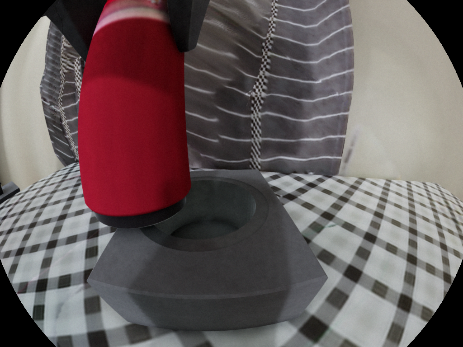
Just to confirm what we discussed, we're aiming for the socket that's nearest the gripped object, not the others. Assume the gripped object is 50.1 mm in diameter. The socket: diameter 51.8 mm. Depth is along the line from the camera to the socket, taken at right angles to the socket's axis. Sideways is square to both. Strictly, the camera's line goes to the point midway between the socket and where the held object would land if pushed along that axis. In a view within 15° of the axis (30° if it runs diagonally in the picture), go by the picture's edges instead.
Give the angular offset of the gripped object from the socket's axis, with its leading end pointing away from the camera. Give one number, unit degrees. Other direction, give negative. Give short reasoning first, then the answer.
Leading end at (139, 204)
50 mm back along its center line: (132, 91)
If it were straight, that would be at (123, 90)
The difference has a component of 2.6 px away from the camera
At about 0.5 px/mm, that's 2.6 / 0.5 = 5.2 mm
Its top leans asin(5.2 / 50) = 6° that way, so its leading end points toward the camera
Answer: -6
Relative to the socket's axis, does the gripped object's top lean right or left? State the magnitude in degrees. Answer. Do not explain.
Right, 3°
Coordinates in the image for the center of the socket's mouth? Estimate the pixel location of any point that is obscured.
(201, 201)
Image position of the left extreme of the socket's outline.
(148, 211)
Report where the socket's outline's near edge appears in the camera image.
(220, 236)
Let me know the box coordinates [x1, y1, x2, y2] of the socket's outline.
[148, 180, 255, 239]
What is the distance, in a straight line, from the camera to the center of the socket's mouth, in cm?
8.2 cm
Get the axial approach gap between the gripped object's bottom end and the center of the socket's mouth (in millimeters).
3.1 mm
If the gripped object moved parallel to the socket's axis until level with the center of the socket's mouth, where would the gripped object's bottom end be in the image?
(141, 209)
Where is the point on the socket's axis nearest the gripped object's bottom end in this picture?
(200, 196)
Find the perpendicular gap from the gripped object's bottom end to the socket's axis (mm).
29.5 mm
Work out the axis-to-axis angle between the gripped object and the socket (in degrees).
7°
